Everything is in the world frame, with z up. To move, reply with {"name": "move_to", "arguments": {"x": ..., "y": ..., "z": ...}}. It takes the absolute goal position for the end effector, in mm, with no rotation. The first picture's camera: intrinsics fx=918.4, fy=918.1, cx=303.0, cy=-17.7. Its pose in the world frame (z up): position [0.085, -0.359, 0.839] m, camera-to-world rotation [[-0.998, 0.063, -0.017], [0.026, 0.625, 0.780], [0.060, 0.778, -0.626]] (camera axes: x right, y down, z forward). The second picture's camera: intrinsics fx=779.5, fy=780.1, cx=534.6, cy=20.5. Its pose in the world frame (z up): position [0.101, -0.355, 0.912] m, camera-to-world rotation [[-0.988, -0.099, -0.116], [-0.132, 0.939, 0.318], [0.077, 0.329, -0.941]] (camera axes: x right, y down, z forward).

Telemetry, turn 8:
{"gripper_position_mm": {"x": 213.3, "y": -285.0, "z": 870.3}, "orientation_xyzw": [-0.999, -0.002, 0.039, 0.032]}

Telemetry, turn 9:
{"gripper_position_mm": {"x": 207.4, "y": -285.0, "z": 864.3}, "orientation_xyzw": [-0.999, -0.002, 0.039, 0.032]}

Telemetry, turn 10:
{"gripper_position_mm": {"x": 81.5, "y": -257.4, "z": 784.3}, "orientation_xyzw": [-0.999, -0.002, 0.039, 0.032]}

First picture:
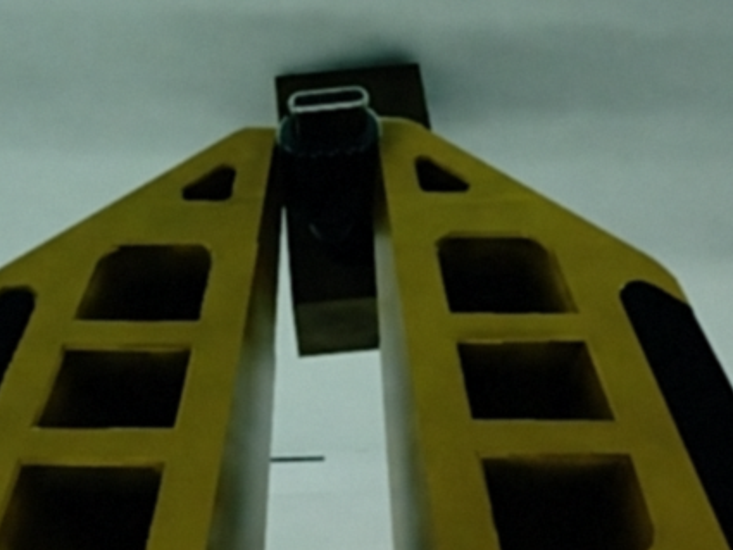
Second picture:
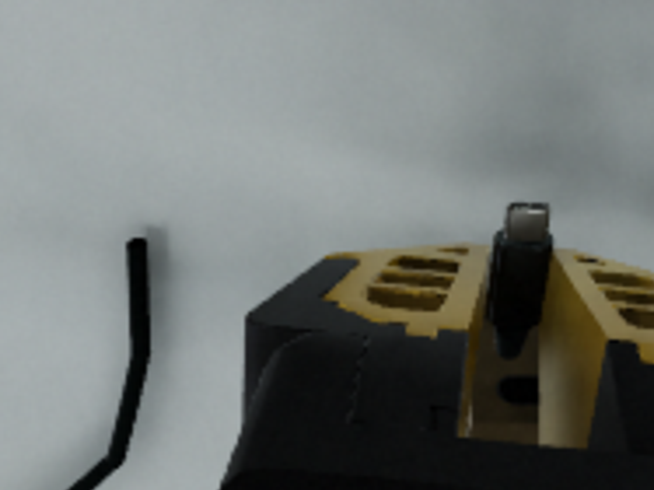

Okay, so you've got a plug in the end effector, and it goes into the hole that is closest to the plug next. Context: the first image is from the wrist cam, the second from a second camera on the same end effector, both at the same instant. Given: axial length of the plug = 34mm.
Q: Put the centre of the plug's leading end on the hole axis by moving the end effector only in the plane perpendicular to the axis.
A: {"name": "move_to", "arguments": {"x": 75.7, "y": -257.5, "z": 781.1}}

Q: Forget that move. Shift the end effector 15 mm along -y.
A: {"name": "move_to", "arguments": {"x": 81.5, "y": -272.4, "z": 784.3}}
